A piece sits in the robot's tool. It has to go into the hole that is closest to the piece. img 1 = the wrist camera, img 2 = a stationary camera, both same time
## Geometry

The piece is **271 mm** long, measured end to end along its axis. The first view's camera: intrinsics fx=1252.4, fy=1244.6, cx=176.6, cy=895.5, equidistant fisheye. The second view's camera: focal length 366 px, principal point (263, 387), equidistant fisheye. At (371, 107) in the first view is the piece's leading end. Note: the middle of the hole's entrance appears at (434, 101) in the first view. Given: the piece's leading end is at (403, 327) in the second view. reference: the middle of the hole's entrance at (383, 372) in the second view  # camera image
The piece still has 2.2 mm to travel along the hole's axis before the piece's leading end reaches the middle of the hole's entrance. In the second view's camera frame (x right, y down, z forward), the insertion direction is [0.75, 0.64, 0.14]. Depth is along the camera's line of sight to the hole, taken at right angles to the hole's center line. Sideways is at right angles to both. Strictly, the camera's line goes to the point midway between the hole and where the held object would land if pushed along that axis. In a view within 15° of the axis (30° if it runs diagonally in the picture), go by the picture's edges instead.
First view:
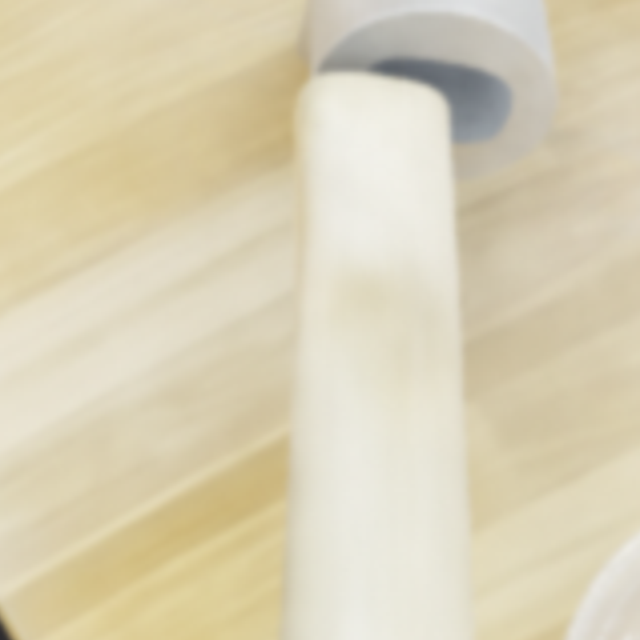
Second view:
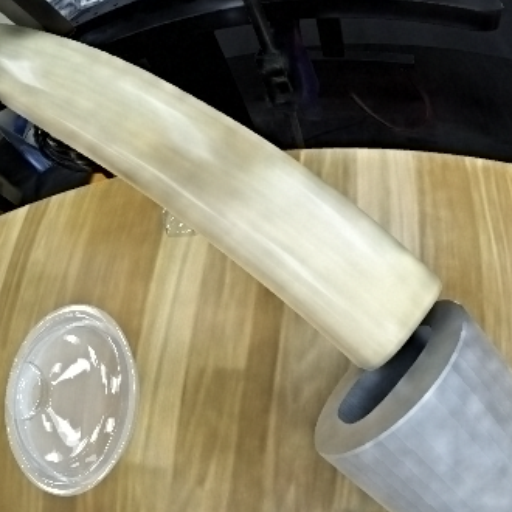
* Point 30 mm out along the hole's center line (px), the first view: (440, 213)
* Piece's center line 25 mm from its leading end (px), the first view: (374, 205)
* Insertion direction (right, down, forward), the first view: [0.08, -0.98, 0.20]
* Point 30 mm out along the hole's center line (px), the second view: (280, 277)
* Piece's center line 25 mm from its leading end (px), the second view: (320, 253)
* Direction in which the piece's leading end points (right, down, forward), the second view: [0.77, 0.63, 0.08]
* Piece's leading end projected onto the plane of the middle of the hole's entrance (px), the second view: (410, 334)
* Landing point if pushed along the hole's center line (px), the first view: (371, 99)
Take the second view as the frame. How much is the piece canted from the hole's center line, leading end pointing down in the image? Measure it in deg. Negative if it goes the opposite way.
-2
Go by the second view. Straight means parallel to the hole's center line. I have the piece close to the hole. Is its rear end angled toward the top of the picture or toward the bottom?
Bottom
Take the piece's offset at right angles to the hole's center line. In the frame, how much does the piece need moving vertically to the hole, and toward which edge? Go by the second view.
10 mm, toward the bottom edge
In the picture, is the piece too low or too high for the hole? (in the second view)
It's too high in the picture.
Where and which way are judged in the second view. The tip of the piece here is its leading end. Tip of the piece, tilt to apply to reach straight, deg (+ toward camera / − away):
-3°
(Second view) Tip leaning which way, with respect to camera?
Toward the camera.
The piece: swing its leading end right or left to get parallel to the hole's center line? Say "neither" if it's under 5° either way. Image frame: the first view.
neither
